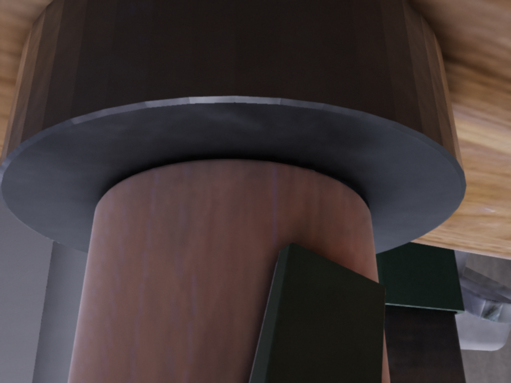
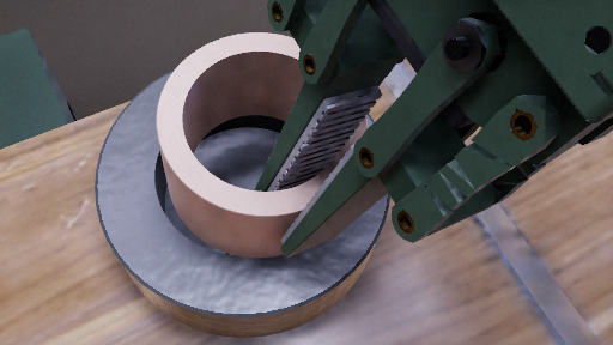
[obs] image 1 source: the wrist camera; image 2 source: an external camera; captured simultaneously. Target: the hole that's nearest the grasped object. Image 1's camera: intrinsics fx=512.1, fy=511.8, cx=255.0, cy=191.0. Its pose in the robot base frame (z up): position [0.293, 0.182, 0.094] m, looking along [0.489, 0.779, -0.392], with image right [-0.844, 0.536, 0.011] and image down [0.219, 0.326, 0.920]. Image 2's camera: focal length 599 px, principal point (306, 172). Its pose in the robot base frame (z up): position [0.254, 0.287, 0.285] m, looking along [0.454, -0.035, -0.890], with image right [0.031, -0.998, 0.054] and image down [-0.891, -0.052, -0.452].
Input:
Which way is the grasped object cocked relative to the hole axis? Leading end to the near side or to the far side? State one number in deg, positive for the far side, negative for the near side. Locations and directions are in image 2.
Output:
2

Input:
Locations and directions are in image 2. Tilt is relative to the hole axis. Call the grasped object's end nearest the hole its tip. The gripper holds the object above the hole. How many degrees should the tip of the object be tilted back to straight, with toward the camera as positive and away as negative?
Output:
+2°

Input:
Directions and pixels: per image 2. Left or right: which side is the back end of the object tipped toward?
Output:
Right

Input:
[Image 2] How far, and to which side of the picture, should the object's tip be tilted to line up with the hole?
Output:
4° to the right

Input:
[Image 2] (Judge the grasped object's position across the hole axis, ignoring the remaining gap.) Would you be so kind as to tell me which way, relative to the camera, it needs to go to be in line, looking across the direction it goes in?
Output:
Away from the camera
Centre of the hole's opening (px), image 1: (235, 219)
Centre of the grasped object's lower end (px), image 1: (234, 227)
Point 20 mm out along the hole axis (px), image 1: (234, 283)
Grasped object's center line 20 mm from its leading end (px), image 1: (232, 293)
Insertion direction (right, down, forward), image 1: [-0.01, -0.92, 0.39]
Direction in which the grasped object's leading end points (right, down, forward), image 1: [0.00, -0.89, 0.46]
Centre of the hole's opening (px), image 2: (245, 170)
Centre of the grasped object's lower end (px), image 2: (257, 173)
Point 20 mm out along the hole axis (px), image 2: (243, 148)
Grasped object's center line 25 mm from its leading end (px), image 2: (260, 147)
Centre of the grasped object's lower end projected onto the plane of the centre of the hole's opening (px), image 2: (257, 178)
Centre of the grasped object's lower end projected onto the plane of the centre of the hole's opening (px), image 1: (234, 211)

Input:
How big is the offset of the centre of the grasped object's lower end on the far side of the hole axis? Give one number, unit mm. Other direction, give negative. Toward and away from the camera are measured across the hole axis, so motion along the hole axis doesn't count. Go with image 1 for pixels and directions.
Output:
-7

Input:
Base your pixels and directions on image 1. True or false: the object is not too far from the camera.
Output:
True
